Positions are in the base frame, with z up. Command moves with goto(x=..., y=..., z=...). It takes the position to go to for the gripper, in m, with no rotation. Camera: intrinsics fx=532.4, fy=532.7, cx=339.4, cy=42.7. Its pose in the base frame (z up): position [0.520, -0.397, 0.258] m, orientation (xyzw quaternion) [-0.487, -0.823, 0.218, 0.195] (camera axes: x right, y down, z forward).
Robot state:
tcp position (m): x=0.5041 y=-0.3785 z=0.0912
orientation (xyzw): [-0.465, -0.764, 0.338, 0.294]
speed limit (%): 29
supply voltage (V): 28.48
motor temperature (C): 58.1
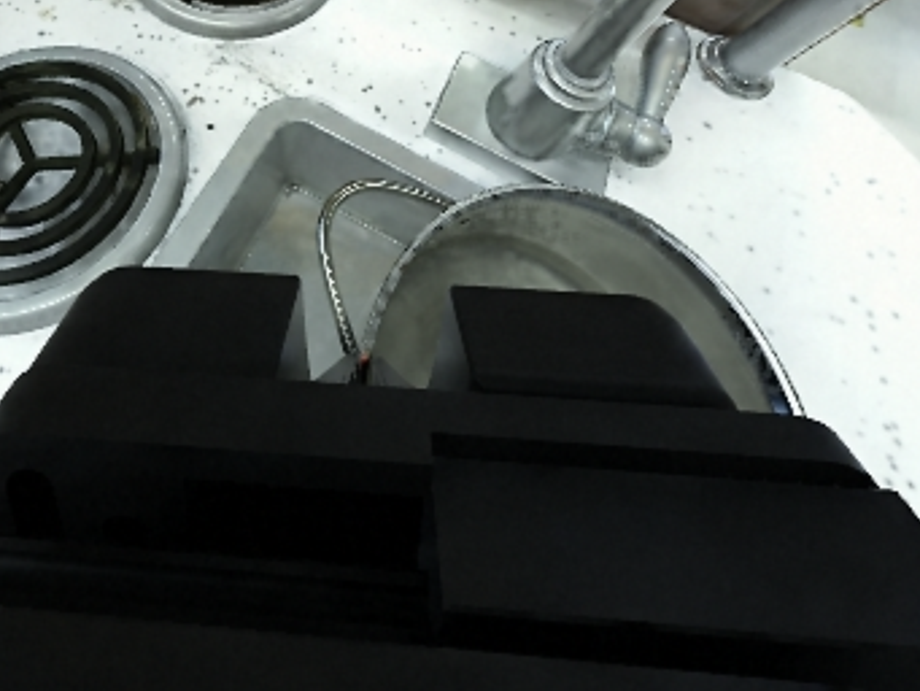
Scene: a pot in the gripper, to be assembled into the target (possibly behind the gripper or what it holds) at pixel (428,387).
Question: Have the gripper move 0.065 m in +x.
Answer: goto(x=0.5691, y=-0.3785, z=0.0912)
